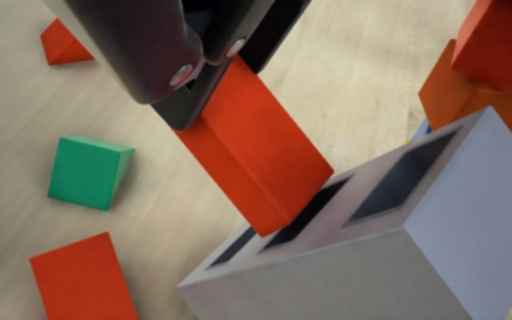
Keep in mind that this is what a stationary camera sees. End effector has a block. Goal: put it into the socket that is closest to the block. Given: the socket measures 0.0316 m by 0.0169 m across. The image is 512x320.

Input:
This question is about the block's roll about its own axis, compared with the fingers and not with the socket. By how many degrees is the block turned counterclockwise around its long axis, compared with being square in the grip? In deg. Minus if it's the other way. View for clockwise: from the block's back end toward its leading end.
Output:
9.4

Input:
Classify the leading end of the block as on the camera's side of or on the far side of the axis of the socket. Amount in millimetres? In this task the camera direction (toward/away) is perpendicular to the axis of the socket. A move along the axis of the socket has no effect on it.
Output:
0.0 mm

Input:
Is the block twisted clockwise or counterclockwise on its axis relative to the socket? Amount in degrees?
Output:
7.6° counterclockwise

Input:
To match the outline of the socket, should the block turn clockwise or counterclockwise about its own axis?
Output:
clockwise

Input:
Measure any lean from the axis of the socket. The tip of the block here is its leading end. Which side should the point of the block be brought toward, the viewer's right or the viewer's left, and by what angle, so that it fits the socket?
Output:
The viewer's left, 1.7°
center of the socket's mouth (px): [307, 212]
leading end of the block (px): [300, 204]
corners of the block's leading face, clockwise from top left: [307, 188], [336, 171], [290, 224], [260, 240]
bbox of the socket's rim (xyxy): [261, 176, 351, 250]
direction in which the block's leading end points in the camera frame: [0.63, 0.77, 0.04]
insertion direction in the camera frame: [0.61, 0.79, 0.06]
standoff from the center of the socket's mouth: 3.4 mm
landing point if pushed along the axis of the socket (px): [306, 213]
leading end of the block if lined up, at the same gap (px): [300, 204]
